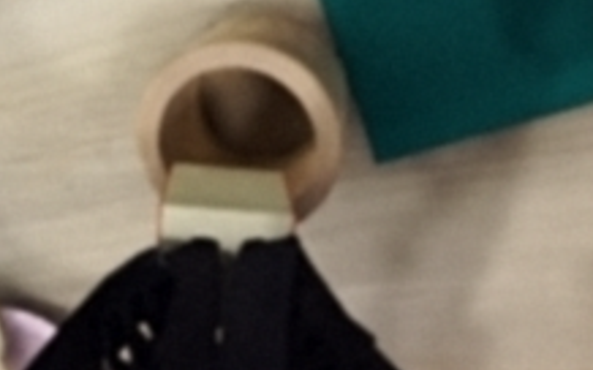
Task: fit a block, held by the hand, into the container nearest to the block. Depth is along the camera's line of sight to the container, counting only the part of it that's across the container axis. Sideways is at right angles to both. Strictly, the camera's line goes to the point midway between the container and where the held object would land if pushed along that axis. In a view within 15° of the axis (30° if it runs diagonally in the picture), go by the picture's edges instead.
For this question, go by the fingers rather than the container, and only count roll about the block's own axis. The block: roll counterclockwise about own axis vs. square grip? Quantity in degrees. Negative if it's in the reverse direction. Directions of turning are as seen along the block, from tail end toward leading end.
-2

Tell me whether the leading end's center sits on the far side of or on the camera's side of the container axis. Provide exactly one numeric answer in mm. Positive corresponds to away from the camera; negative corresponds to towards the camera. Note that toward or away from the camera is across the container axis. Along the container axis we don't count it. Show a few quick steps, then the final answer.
Leading end at (223, 218), container at (235, 146)
Gap along the axis ≈ 12.2 mm
Pushed straight in, it lands at (232, 199)
Its miss has a component of 48.7 px away from the camera
Scale that way ≈ 3.24 px/mm
Offset = 48.7 / 3.24 = 15.0 mm
=> 15.0

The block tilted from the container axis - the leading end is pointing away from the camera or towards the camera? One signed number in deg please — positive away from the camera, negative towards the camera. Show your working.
Leading end at (223, 218)
20 mm back along its center line: (223, 251)
If it were straight, that would be at (207, 254)
The difference has a component of 8.8 px towards the camera
At about 3.6 px/mm, that's 8.8 / 3.6 = 2.4 mm
Its tail end leans asin(2.4 / 20) = 7° that way, so its leading end points away from the camera
=> 7

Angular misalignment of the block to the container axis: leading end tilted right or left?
left
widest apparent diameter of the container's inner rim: 161 px
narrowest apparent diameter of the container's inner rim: 148 px
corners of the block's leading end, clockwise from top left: (170, 162), (286, 171), (274, 270), (165, 261)
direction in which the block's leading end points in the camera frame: [0.02, -0.31, 0.95]
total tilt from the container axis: 11°
